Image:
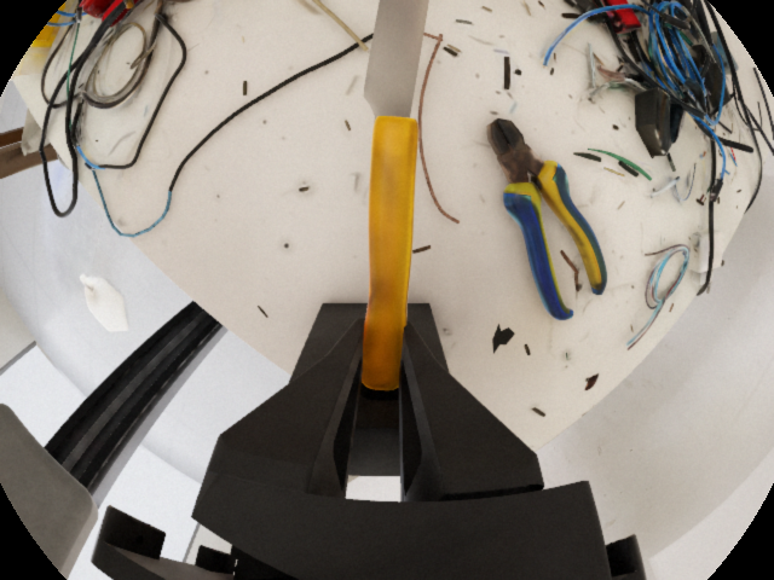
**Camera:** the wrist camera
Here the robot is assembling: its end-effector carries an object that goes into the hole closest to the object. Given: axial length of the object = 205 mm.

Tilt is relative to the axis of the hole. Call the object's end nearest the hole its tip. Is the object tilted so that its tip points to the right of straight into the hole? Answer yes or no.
no
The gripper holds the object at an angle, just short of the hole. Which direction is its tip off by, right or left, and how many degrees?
Left, 3 degrees
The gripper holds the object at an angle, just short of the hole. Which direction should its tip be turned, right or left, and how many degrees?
Right, 3 degrees
